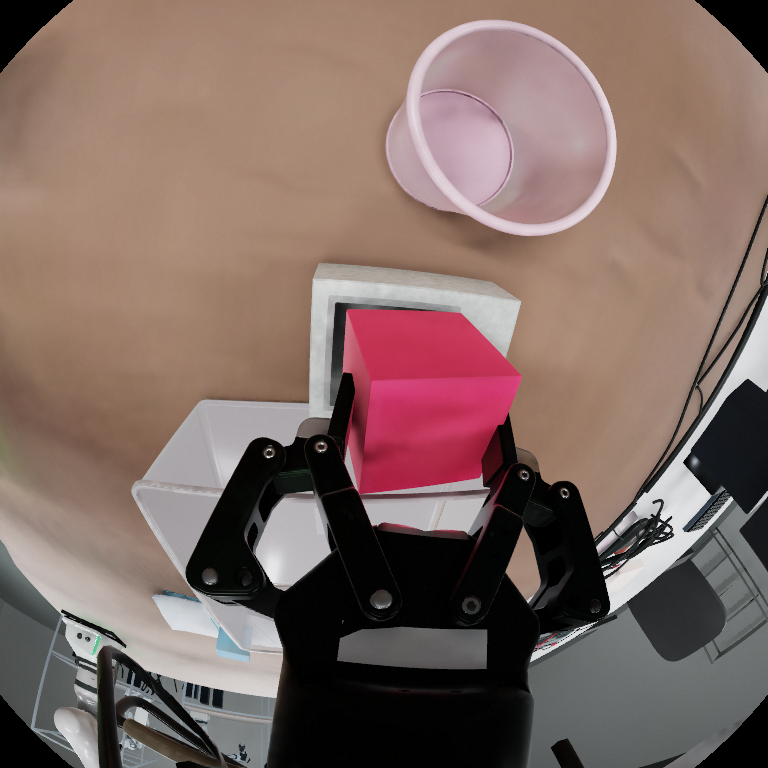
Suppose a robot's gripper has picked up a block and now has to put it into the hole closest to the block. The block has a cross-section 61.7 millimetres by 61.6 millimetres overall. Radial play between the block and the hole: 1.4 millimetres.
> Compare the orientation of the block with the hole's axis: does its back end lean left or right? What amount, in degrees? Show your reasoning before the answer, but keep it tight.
Leading end at (398, 361)
50 mm back along its center line: (428, 421)
If it were straight, that would be at (416, 415)
The difference has a component of 10.2 px right
At about 2.33 px/mm, that's 10.2 / 2.33 = 4.4 mm
Its back end leans asin(4.4 / 50) = 5° that way, so its leading end points left
So: 5° right

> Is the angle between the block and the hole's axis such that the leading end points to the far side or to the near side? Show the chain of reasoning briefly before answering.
If it were straight, the block would be seen about 28° from end-on
It's seen about 35° from end-on
Its back end leans 35 - 28 = 7° to the far side, so its leading end points to the near side
So: near side

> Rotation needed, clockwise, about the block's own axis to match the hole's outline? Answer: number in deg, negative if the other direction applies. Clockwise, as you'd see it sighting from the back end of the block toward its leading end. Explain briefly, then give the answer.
Across its leading end, its midline runs from (342, 363) to (449, 361)
Matched to the hole, that would run from (342, 362) to (449, 362)
So it's rolled about 1° counterclockwise
So: 1

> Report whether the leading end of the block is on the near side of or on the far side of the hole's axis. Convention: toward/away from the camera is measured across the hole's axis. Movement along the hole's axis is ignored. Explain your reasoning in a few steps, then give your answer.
Leading end at (398, 361), hole at (388, 360)
Gap along the axis ≈ 6.8 mm
Pushed straight in, it lands at (397, 356)
Its miss has a component of 1.9 px to the near side
Scale that way ≈ 1.57 px/mm
Offset = 1.9 / 1.57 = 1.2 mm
So: near side

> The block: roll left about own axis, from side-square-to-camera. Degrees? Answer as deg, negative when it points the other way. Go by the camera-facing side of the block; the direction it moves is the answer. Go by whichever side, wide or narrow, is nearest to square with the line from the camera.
-30

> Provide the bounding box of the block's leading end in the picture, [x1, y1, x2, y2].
[340, 308, 461, 408]

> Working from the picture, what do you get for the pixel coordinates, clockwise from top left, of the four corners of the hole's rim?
(335, 302), (453, 312), (432, 409), (329, 405)

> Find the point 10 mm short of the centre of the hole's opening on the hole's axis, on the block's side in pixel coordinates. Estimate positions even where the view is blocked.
(391, 369)

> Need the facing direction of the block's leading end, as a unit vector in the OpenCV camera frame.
[-0.22, -0.57, 0.79]
